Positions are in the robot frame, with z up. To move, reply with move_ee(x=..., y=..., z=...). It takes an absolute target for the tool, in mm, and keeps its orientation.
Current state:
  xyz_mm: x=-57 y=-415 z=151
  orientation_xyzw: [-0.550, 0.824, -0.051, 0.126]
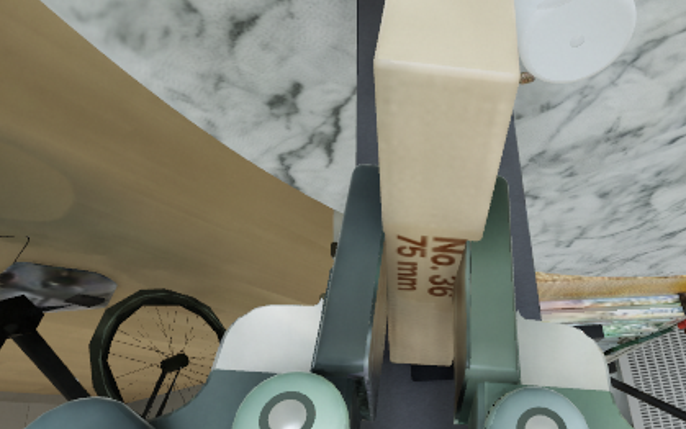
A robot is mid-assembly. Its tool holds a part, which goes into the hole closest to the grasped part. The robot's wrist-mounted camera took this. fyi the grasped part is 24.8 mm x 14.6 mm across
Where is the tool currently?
x=-57 y=-415 z=151
